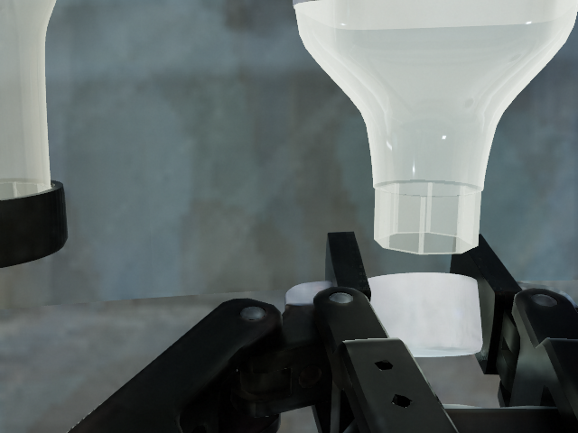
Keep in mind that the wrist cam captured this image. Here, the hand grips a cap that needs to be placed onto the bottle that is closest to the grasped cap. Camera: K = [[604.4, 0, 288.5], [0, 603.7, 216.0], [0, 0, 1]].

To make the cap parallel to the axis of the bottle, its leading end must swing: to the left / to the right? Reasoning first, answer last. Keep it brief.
Leading end at (415, 284)
10 mm back along its center line: (417, 324)
If it were straight, that would be at (413, 322)
The difference has a component of 3.9 px to the right
At about 4.07 px/mm, that's 3.9 / 4.07 = 1.0 mm
Its tail end leans asin(1.0 / 10) = 6° that way, so its leading end points to the left
=> right

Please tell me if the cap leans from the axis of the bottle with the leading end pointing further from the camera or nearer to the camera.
further

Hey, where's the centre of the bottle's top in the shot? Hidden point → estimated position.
(424, 242)

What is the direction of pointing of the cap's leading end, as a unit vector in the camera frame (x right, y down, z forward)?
[0.01, -0.96, 0.29]

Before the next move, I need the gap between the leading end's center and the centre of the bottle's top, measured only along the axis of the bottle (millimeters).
11.3

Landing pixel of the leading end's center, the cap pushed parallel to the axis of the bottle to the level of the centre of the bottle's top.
(417, 241)

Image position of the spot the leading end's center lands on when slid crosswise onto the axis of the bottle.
(422, 285)

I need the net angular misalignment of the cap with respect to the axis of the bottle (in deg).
28

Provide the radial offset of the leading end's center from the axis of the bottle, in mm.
2.0
